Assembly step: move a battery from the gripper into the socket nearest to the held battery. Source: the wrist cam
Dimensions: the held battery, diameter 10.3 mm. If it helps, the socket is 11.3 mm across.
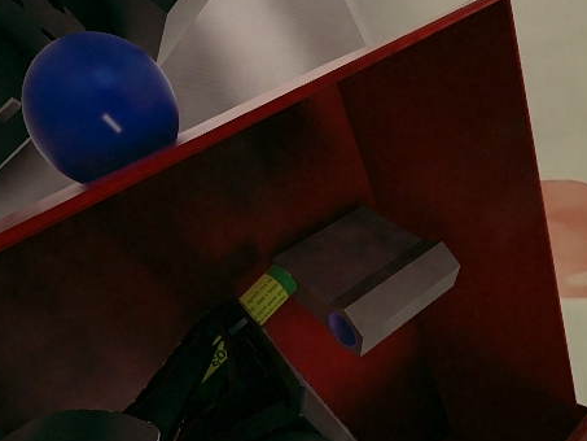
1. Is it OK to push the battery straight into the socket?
No. Tilt the battery's back end 13° toward the top of the picture and 10° to the near side, pivoting on its leading end. Move the battery 23 mm toward the bottom of the picture and 3 mm to the near side. Then guide it straight in.
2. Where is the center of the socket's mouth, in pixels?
(341, 329)
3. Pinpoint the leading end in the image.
(287, 273)
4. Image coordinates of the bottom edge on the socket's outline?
(352, 345)
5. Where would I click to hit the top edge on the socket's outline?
(331, 314)
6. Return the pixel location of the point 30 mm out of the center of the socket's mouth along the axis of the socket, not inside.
(261, 387)
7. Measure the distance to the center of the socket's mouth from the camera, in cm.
13.0 cm
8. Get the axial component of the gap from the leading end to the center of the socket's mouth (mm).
3 mm
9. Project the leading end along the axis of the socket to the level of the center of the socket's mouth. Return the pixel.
(295, 269)
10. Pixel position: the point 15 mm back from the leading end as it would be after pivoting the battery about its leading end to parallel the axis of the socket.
(248, 297)
